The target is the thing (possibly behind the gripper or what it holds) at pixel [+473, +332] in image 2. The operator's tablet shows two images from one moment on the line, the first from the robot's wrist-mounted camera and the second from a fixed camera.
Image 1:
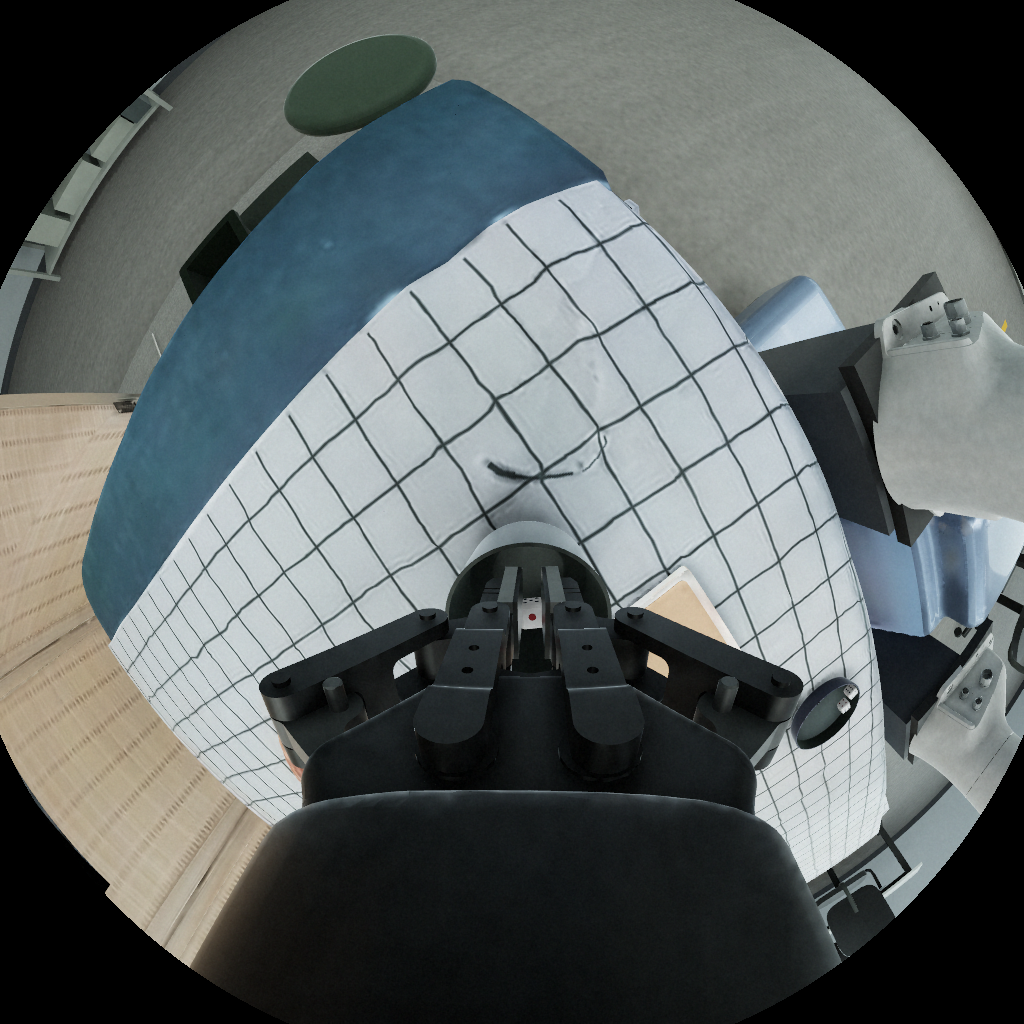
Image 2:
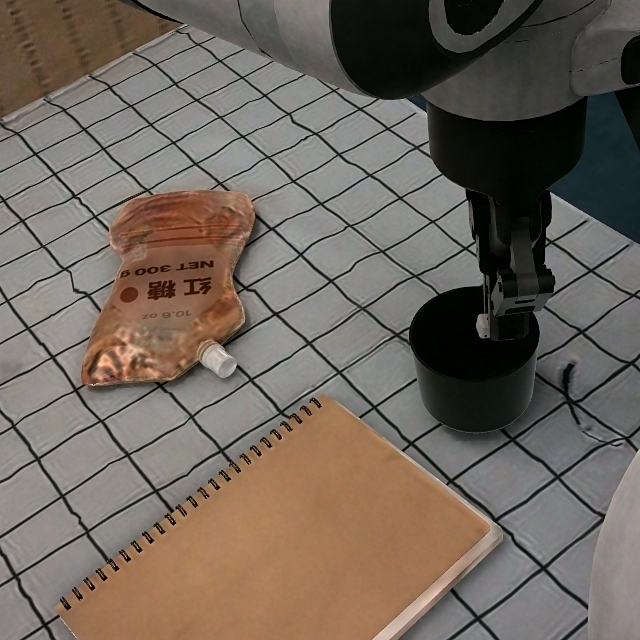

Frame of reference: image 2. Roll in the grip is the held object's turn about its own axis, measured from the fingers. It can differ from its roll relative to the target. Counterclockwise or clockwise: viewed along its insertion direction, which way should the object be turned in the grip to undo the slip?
It should be turned clockwise in the grip.
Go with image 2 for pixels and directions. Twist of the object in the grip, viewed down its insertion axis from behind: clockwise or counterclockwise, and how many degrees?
Counterclockwise 6°
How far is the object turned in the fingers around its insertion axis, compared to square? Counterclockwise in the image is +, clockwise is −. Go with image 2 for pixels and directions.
6°
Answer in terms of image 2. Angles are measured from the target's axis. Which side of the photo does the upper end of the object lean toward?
The right.
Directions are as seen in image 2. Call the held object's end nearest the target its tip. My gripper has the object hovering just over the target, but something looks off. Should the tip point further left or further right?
Further right.
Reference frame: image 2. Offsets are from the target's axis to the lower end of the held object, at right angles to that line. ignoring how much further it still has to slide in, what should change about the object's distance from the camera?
make it farther
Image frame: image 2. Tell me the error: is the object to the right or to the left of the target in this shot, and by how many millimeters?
To the right, 7 millimeters
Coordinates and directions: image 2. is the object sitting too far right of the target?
yes
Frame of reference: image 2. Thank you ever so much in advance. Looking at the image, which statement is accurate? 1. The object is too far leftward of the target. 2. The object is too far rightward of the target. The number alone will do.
2
